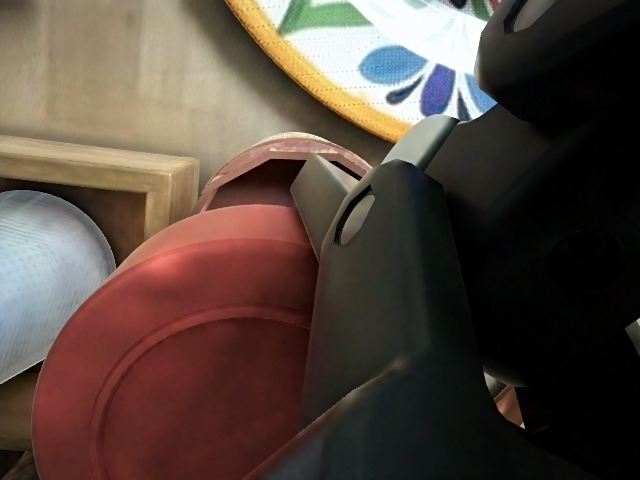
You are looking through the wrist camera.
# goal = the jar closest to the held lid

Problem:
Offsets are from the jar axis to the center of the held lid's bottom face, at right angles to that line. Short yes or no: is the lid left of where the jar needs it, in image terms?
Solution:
Yes
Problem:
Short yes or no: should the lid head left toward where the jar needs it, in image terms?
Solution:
No
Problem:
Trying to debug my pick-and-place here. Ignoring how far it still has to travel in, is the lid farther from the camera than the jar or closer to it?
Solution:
Farther
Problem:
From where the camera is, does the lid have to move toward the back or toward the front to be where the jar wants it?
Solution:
front
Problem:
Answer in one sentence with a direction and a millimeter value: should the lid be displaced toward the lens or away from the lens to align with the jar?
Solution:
It should be displaced 10 mm toward the lens.
